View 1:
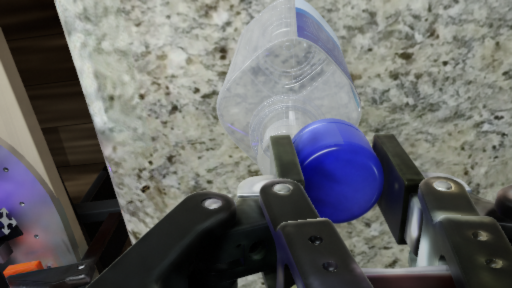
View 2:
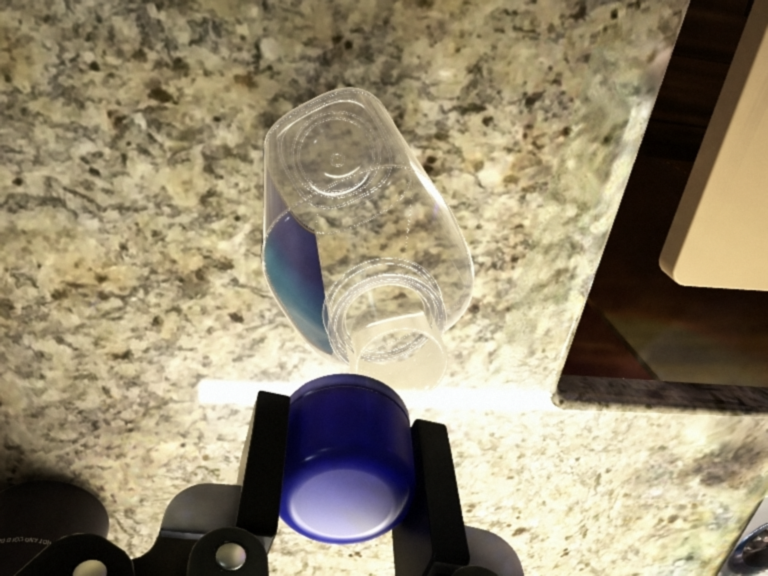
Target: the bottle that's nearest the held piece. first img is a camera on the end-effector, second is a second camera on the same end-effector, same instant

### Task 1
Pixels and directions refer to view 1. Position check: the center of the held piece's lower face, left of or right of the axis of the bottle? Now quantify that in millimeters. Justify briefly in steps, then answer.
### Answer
Leading end at (327, 157), bottle at (288, 159)
Gap along the axis ≈ 14.5 mm
Pushed straight on, it lands at (325, 140)
Its miss has a component of 37.7 px right
Scale that way ≈ 2.55 px/mm
Offset = 37.7 / 2.55 = 14.8 mm
So: 14.8 mm right
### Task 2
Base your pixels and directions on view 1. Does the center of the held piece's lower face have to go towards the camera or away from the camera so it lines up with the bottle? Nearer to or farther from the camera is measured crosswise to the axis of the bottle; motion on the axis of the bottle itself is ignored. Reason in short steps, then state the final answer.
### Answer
View 1: leading end at (327, 157), bottle at (288, 159)
View 2: leading end at (344, 424), bottle at (400, 366)
Let g be the gap along the axis, d the offset away from view 1's camera, and s the offset to the right in view 1
s ≈ 14.8 mm
In view 1 it looks -0.6 mm out along the axis: 0.47 g + 0.88 d - 0.07 s = -0.6
In view 2 it looks 9.0 mm out along the axis: 0.61 g - 0.71 d - 0.34 s = 9.0
Solving: g = 14.5 mm, d = -7.3 mm
So: Away
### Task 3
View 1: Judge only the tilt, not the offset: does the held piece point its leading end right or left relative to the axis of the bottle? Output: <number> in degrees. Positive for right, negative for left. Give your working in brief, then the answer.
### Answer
Leading end at (327, 157)
20 mm back along its center line: (338, 182)
If it were straight, that would be at (332, 185)
The difference has a component of 6.2 px right
At about 3.09 px/mm, that's 6.2 / 3.09 = 2.0 mm
Its back end leans asin(2.0 / 20) = 6° that way, so its leading end points left
So: -6
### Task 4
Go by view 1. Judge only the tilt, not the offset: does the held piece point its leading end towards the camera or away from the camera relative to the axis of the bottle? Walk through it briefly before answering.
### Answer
If it were straight, the held piece would be seen about 28° from end-on
It's seen about 26° from end-on
Its back end leans 28 - 26 = 2° towards the camera, so its leading end points away from the camera
So: Away
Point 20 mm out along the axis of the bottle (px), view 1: (288, 185)
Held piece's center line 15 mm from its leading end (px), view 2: (344, 472)
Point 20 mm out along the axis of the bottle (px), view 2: (415, 418)
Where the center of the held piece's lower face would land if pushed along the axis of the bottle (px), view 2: (338, 386)
